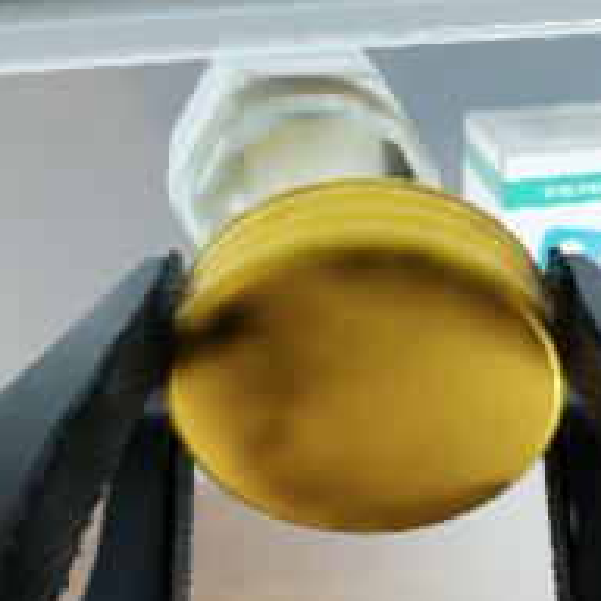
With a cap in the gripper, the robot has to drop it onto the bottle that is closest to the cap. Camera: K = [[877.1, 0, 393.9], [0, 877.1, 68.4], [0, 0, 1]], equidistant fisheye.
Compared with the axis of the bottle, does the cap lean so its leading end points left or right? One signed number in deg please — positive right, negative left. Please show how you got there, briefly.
Leading end at (365, 341)
10 mm back along its center line: (365, 403)
If it were straight, that would be at (384, 391)
The difference has a component of 22.2 px left
At about 10.14 px/mm, that's 22.2 / 10.14 = 2.2 mm
Its rear end leans asin(2.2 / 10) = 13° that way, so its leading end points right
Final answer: 13
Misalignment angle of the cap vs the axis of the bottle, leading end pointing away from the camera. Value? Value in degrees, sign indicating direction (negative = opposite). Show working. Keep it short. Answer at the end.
Leading end at (365, 341)
10 mm back along its center line: (365, 403)
If it were straight, that would be at (384, 391)
The difference has a component of 5.7 px away from the camera
At about 8.07 px/mm, that's 5.7 / 8.07 = 0.7 mm
Its rear end leans asin(0.7 / 10) = 4° that way, so its leading end points towards the camera
Final answer: -4
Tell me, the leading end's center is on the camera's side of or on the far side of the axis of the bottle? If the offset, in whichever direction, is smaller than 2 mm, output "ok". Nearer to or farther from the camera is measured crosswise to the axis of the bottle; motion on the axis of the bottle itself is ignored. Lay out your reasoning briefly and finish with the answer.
Leading end at (365, 341), bottle at (319, 226)
Gap along the axis ≈ 32.8 mm
Pushed straight on, it lands at (322, 225)
Its miss has a component of 0.3 px towards the camera
Scale that way ≈ 6.41 px/mm
Offset = 0.3 / 6.41 = 0.0 mm
Final answer: ok
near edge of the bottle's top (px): (279, 114)
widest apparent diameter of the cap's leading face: 377 px
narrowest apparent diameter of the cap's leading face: 294 px
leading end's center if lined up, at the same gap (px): (361, 343)
